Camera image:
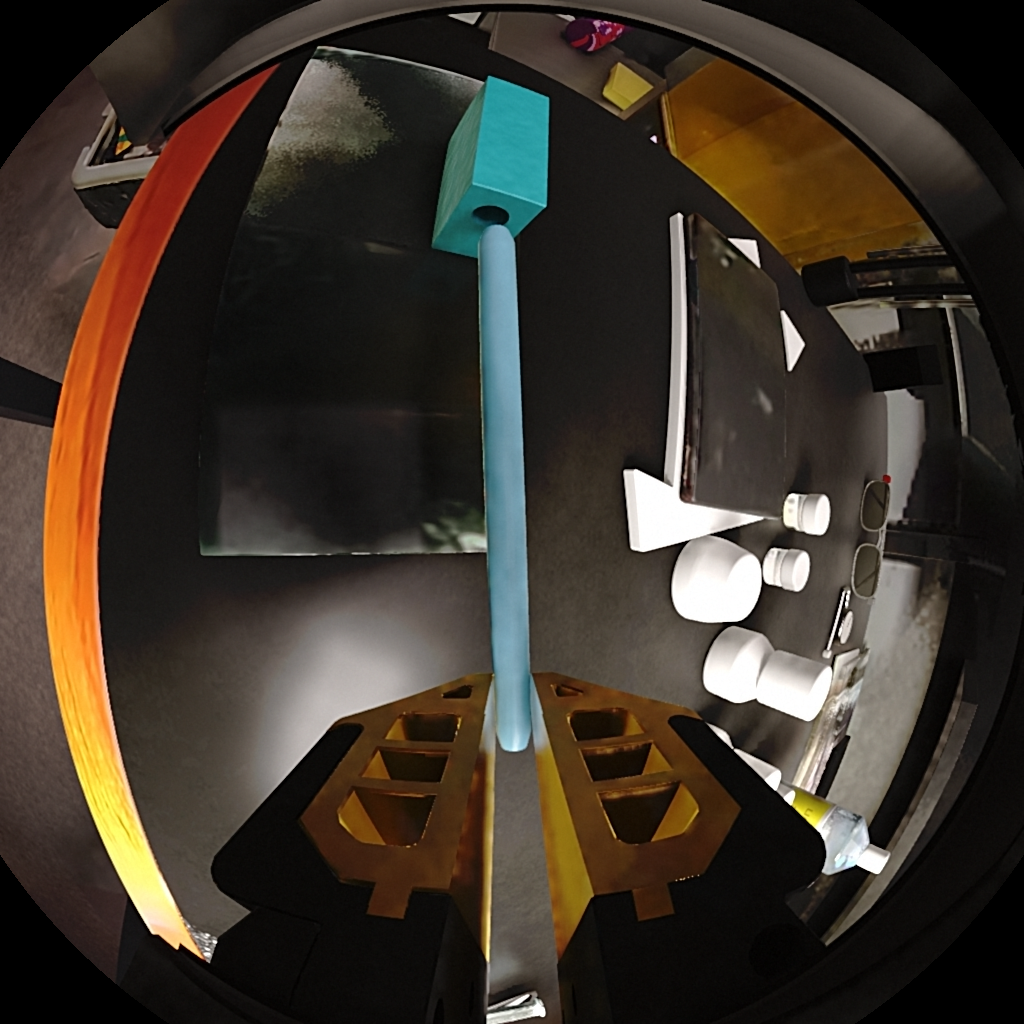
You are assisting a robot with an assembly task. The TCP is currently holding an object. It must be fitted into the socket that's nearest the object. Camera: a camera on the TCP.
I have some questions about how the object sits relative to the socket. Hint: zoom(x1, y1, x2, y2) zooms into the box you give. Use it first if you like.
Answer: zoom(380, 160, 600, 380)
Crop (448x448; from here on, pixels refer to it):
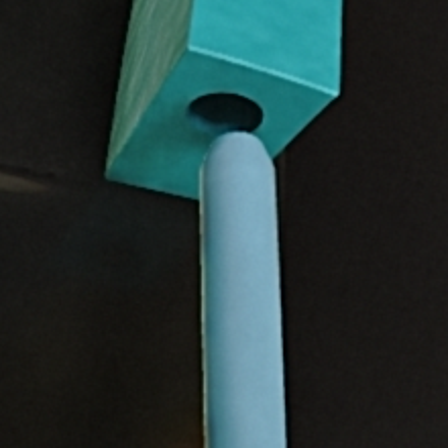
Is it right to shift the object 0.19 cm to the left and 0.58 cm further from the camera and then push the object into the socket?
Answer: Not yet. Swing the object's back end 5° to the left and 6° further from the camera, pivoting on its leading end. Then make that move, and push it straight in.
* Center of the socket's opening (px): (224, 115)
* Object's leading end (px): (236, 149)
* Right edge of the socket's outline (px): (263, 118)
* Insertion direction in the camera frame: [0.05, -1.00, -0.06]
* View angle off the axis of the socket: 54°
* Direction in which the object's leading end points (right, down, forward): [-0.04, -1.00, 0.05]
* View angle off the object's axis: 50°
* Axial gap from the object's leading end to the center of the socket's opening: 0.98 cm
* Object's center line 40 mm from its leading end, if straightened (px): (214, 441)
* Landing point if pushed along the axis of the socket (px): (241, 91)
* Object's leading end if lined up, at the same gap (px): (219, 171)
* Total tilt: 8°
